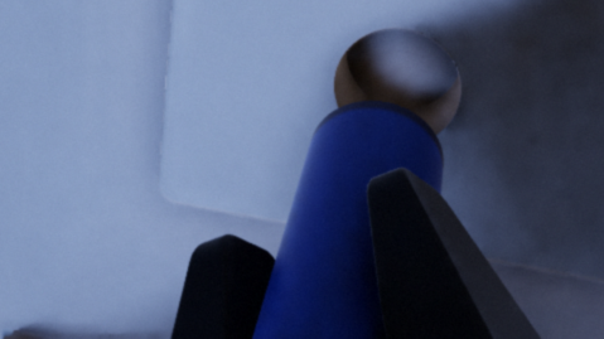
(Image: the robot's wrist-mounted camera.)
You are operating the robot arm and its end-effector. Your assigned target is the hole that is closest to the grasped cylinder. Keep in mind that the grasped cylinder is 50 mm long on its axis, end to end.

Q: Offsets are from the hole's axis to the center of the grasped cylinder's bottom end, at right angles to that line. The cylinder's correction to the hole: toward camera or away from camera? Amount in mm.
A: Toward camera, 2.5 mm.

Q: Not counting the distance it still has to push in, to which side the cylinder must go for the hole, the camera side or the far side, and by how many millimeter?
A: To the camera side, 2.5 mm.

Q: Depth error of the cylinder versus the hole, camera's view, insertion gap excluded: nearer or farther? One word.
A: farther

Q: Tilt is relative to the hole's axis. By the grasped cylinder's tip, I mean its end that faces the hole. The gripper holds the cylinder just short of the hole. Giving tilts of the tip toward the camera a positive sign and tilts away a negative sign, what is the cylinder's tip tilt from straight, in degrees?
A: +8°

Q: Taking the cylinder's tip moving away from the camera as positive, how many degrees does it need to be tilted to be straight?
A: 8°

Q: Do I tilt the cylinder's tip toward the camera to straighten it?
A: No.

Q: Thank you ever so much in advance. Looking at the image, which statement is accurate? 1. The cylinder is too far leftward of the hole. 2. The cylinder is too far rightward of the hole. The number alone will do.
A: 1

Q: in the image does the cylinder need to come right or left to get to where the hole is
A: right

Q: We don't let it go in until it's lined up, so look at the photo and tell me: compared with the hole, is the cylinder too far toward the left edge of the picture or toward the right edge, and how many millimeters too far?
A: Toward the left edge, 0.8 mm
